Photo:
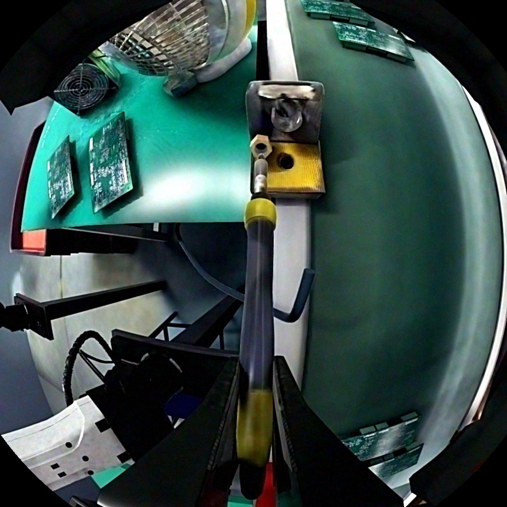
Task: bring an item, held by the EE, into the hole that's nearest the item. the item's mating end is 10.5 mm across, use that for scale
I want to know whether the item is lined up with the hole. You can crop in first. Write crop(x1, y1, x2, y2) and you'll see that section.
crop(200, 100, 300, 200)
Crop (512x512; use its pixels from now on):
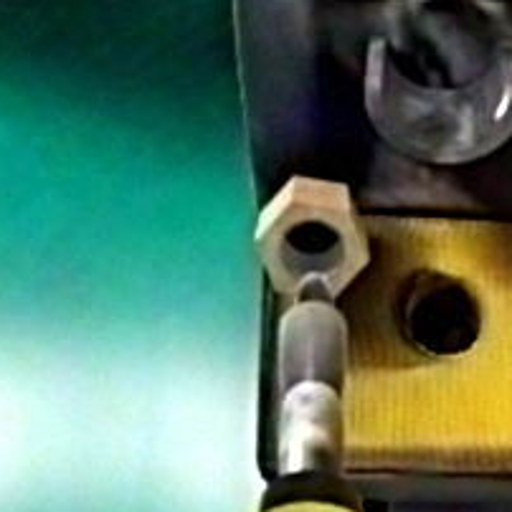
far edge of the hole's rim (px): (311, 281)
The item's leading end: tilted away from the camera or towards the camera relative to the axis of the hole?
towards
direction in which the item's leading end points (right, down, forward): [0.03, -0.84, 0.54]
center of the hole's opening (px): (312, 251)
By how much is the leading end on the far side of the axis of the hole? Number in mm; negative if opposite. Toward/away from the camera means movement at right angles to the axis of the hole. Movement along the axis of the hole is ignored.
-3
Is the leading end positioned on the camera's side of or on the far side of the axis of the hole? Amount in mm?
camera's side, 3 mm
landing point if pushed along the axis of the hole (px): (314, 238)
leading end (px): (314, 276)
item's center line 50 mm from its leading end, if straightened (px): (312, 384)
